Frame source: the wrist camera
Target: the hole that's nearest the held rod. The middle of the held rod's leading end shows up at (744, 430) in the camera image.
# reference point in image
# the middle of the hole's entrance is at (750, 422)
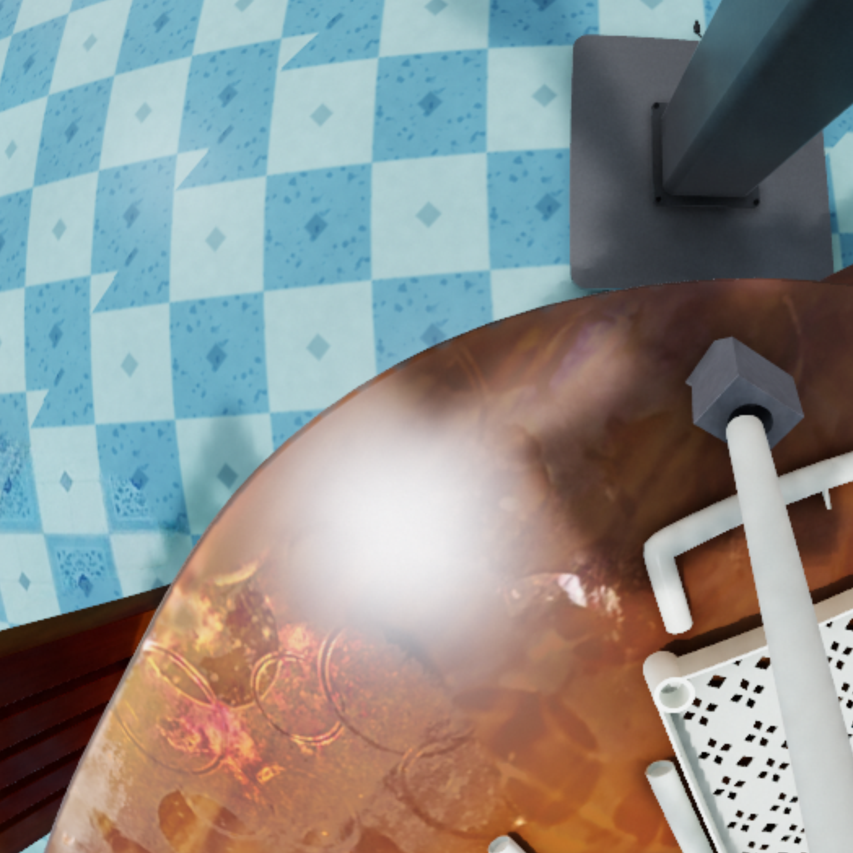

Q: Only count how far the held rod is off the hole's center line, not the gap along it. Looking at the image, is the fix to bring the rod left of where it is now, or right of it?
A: The fix is to bring it right.

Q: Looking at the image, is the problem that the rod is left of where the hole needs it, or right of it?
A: It's left of it.

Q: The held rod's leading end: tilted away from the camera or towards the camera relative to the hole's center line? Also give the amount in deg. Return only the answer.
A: 1° away

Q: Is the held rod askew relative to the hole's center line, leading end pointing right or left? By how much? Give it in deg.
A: 3° left

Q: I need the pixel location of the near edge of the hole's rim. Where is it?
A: (747, 404)

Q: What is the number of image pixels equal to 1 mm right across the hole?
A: 2.4

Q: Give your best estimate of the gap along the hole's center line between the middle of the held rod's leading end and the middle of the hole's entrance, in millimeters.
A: 4.4

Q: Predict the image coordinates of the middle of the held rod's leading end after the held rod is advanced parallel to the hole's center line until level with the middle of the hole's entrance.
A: (743, 424)

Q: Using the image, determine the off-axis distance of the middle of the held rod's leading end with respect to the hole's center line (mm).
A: 2.7
